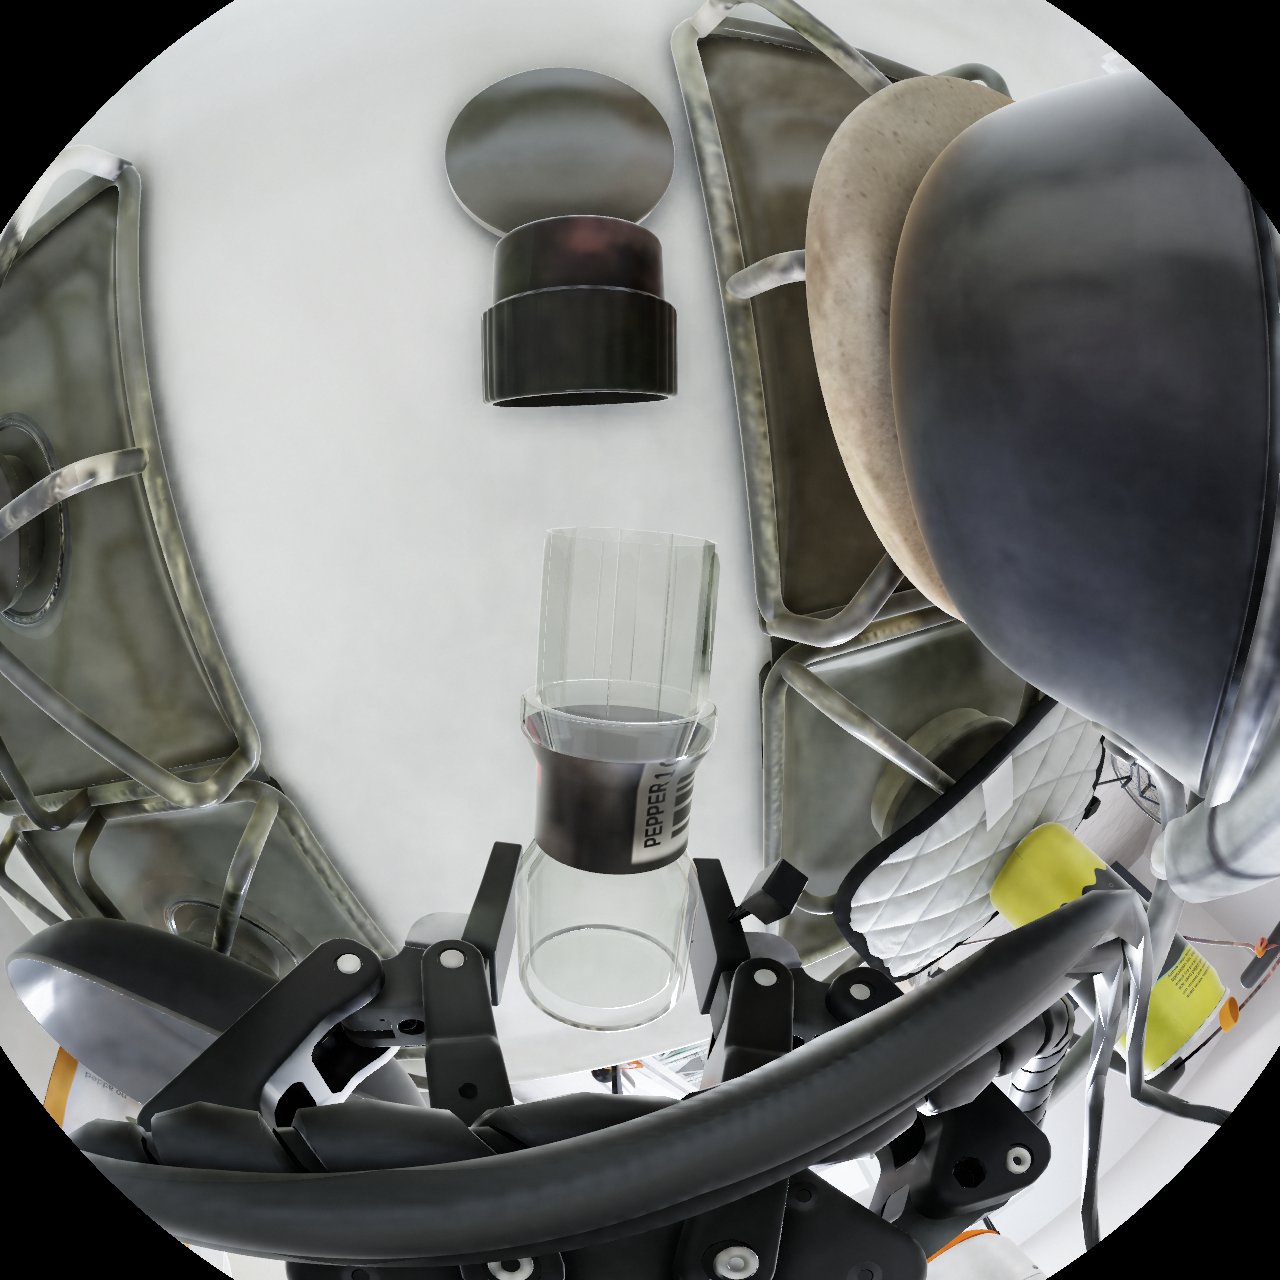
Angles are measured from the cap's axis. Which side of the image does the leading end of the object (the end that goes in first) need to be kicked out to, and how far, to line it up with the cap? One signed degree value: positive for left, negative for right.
6°
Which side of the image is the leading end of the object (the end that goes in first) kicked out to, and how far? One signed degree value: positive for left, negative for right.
-6°
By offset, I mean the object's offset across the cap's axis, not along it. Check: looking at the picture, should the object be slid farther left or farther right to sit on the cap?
Farther left
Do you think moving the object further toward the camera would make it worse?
Yes
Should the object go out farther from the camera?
Yes
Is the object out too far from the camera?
No
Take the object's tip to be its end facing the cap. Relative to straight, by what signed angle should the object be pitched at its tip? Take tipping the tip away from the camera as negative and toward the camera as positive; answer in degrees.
+15°
